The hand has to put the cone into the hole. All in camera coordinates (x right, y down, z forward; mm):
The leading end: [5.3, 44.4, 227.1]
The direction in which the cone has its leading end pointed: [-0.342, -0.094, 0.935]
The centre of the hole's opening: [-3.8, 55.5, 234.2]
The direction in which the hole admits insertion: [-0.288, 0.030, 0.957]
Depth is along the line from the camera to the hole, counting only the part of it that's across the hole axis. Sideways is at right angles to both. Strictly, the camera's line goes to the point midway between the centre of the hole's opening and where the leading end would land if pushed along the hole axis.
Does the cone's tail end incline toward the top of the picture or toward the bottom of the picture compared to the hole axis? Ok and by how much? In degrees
Down, 4°
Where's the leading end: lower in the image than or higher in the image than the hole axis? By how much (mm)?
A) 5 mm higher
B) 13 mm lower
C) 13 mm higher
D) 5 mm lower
C
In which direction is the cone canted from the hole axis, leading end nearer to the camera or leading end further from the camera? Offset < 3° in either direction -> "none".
Nearer
